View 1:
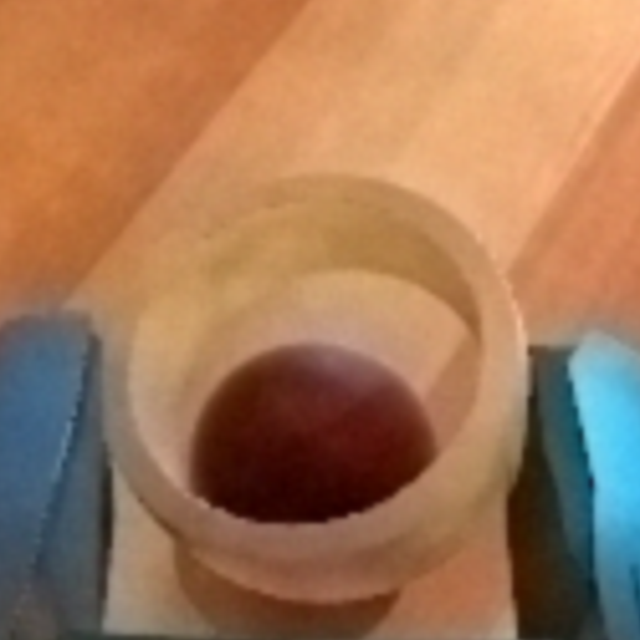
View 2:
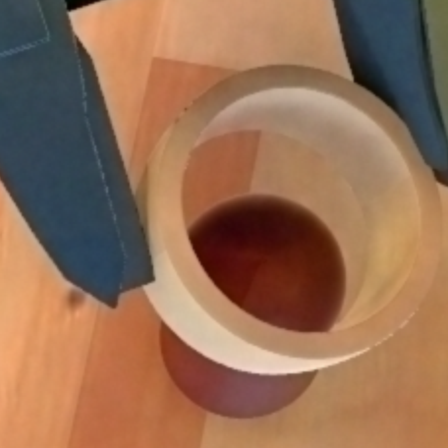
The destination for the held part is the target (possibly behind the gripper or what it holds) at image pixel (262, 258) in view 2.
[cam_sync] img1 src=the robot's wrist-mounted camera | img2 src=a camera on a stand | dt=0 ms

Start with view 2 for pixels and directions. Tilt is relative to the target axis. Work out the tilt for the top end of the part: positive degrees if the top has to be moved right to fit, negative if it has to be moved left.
-16°
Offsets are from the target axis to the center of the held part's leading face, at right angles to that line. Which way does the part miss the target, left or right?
left
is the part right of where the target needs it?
no
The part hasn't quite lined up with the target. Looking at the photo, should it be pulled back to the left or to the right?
It should be pulled back to the right.
